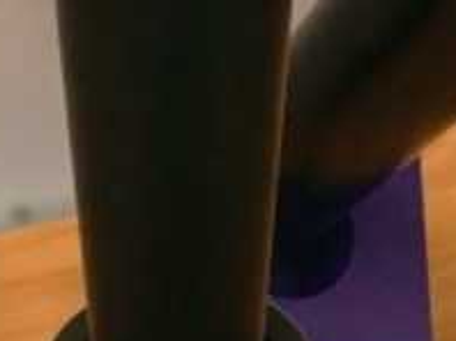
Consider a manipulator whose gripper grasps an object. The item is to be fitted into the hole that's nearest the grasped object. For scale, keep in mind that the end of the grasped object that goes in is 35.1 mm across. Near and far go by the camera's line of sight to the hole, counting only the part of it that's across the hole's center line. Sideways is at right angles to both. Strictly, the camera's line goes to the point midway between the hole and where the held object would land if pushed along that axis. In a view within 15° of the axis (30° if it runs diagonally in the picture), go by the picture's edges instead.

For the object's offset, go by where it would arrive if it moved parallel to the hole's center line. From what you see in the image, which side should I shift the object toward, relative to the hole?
The right

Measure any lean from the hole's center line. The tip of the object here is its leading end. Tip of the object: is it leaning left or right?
Left.

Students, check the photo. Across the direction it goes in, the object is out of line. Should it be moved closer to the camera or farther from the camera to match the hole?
Closer
